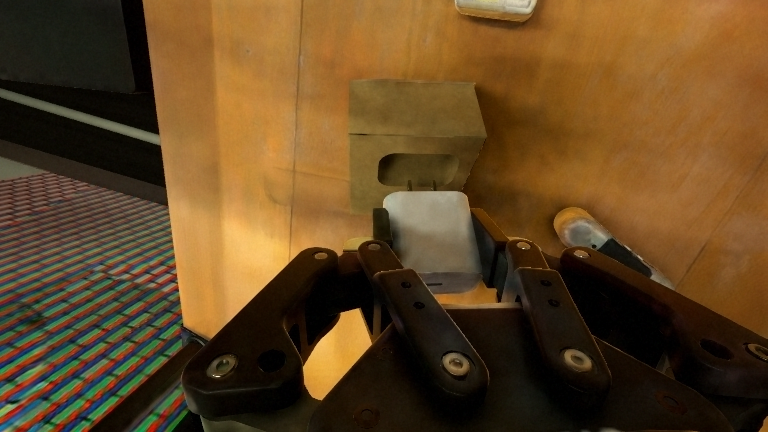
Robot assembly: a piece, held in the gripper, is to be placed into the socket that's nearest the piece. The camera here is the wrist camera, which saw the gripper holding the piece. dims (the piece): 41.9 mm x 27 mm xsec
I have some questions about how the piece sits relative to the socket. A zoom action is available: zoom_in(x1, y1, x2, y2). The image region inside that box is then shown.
zoom_in(300, 120, 520, 340)
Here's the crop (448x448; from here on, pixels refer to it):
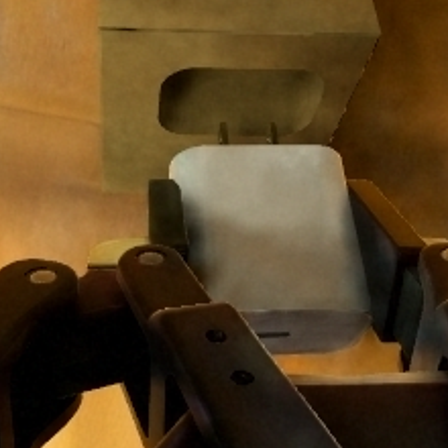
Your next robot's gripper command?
Move the piece 1.2 mm left. Then slide it straight in.
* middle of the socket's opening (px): [239, 104]
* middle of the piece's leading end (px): [246, 126]
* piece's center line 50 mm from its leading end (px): [267, 302]
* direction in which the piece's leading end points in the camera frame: [-0.04, -0.84, 0.54]
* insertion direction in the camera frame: [-0.04, -0.86, 0.51]
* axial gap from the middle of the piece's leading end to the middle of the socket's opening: 7.8 mm
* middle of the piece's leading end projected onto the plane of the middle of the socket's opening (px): [243, 102]
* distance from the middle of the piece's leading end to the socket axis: 1.2 mm
